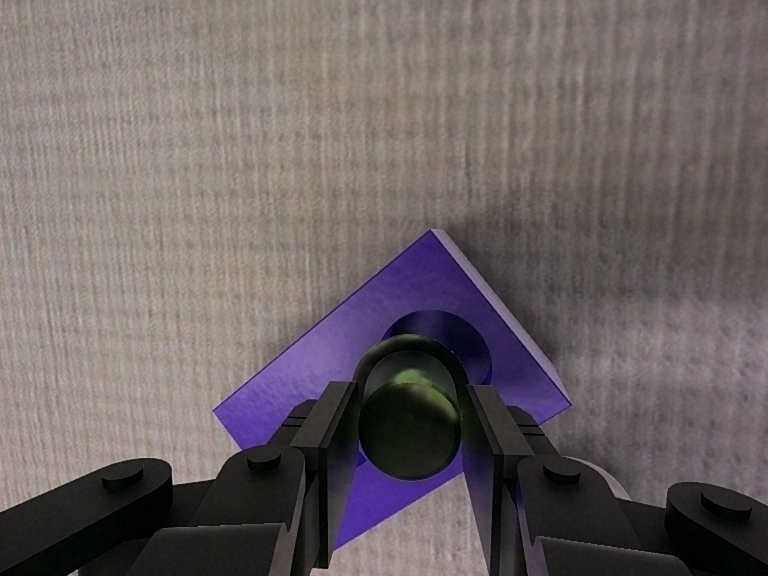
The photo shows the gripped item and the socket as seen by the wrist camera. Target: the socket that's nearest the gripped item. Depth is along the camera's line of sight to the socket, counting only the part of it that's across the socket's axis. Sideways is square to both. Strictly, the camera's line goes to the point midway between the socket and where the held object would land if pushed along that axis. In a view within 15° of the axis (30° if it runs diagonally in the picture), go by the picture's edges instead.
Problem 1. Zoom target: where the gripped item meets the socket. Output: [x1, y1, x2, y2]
[290, 270, 520, 500]
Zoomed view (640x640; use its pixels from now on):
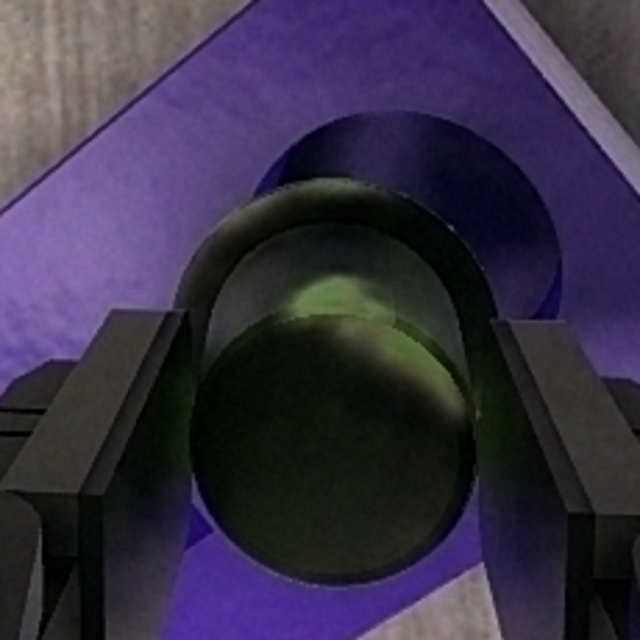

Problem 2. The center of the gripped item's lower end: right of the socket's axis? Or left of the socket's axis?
left

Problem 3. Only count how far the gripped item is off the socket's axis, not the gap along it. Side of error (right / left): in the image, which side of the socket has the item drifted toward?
Left

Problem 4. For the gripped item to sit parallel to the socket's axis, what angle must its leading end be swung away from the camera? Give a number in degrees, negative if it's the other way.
-7

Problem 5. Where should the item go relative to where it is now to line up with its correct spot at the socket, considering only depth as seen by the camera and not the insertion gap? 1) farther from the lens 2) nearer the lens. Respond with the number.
2

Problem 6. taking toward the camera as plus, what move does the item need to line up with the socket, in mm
+5 mm
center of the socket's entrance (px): (395, 269)
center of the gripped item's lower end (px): (333, 339)
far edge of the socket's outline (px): (333, 405)
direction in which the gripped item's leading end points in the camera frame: [0.06, -0.07, 1.00]
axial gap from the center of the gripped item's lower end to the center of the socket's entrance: 13 mm
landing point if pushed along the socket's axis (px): (354, 297)
